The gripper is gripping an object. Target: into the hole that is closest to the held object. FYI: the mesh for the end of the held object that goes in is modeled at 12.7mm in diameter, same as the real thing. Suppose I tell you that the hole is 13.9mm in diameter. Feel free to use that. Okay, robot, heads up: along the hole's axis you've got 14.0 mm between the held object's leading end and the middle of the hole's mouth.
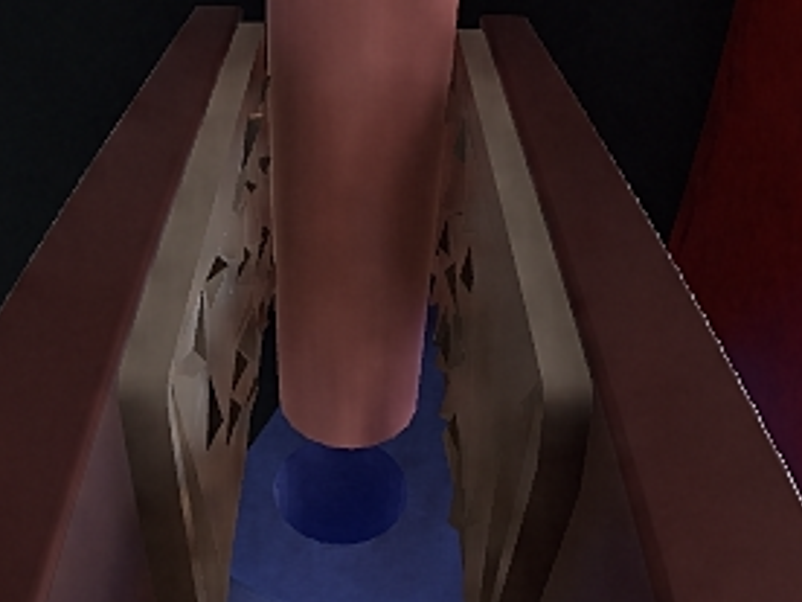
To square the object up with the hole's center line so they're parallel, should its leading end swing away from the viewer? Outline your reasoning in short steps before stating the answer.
If it were straight, the object would be seen about 40° from end-on
It's seen about 43° from end-on
Its rear end leans 43 - 40 = 3° away from the viewer, so its leading end points toward the viewer
Answer: yes
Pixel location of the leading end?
[348, 407]
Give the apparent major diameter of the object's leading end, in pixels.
135 px
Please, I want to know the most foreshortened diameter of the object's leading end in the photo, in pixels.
98 px
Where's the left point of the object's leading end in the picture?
[280, 404]
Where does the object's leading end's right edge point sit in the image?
[416, 409]
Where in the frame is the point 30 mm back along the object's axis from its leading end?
[358, 123]
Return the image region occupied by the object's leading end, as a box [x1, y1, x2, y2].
[280, 361, 415, 459]
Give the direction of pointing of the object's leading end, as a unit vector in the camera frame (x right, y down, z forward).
[-0.04, 0.86, 0.50]
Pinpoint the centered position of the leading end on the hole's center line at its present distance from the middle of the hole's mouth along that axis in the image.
[344, 403]
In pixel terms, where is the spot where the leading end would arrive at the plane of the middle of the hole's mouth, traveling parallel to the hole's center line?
[344, 493]
